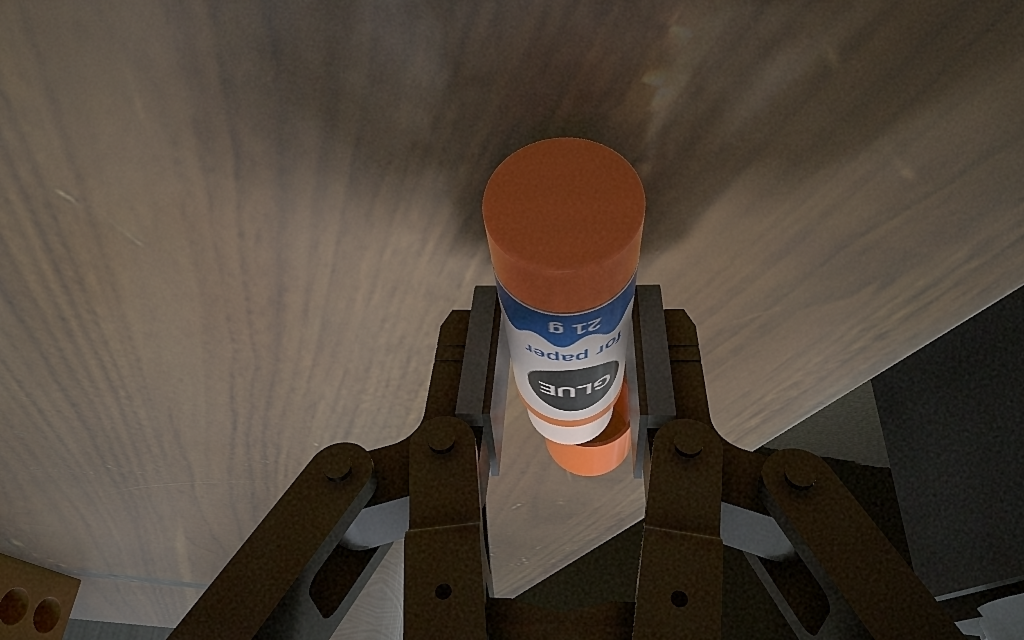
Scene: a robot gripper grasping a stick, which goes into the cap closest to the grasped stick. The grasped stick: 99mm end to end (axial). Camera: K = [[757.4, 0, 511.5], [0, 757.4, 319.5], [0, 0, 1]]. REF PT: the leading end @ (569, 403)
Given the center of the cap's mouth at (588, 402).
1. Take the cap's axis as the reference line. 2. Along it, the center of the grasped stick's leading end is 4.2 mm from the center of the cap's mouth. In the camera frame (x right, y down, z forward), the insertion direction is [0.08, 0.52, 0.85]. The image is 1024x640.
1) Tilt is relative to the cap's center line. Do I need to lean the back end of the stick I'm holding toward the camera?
No.
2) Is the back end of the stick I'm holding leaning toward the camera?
Yes.
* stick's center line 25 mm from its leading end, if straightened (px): (568, 361)
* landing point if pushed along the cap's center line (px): (570, 409)
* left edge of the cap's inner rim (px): (545, 402)
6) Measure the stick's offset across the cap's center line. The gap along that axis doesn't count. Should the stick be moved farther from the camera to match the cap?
Yes
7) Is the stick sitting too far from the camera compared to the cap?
No
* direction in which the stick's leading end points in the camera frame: [0.08, 0.45, 0.89]
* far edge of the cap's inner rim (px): (588, 364)
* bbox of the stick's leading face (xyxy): [527, 363, 613, 444]
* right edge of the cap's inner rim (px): (632, 402)
